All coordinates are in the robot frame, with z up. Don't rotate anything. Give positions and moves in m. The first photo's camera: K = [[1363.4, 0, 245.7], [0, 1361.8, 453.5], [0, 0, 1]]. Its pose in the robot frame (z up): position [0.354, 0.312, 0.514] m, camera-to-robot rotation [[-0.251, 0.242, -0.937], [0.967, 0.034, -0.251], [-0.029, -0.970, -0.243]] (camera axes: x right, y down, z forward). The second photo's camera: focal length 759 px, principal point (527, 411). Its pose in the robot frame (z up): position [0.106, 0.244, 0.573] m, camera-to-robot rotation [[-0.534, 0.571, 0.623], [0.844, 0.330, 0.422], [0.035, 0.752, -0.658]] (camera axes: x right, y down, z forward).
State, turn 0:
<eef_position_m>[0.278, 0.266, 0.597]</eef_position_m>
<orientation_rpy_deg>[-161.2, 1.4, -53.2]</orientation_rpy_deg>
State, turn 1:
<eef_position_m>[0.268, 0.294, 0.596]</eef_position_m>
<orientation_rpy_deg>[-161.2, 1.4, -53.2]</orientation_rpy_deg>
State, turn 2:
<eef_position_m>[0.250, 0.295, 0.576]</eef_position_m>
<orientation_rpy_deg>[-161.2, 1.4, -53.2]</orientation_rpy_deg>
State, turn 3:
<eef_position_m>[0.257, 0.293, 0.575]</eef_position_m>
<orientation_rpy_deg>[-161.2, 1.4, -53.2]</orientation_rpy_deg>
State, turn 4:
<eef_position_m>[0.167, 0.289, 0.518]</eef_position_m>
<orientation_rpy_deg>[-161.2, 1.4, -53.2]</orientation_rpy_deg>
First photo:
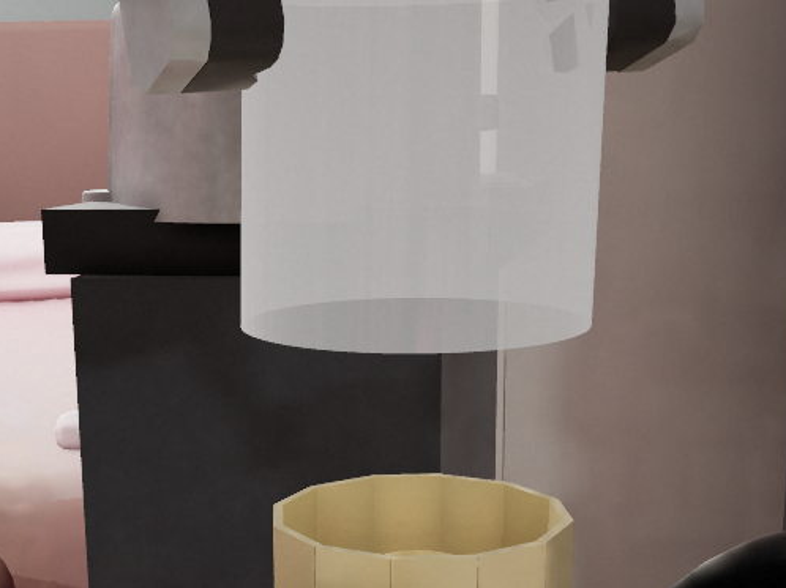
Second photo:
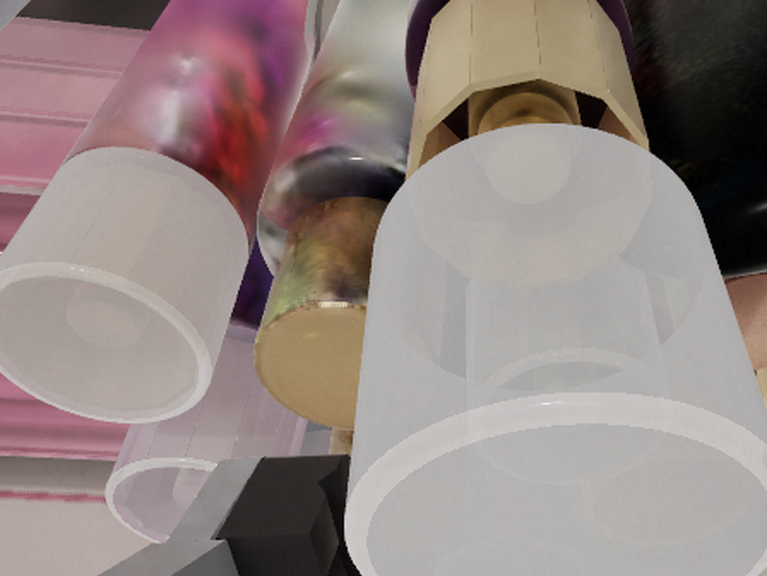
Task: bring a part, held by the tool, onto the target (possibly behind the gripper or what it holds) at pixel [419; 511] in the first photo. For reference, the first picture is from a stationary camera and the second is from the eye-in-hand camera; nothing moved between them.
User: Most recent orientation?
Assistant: [-161.2, 1.4, -53.2]
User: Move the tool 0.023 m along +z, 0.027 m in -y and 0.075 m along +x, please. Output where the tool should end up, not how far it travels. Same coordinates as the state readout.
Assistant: [0.242, 0.262, 0.541]
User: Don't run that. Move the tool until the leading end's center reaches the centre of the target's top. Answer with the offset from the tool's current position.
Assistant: [0.003, 0.001, -0.027]
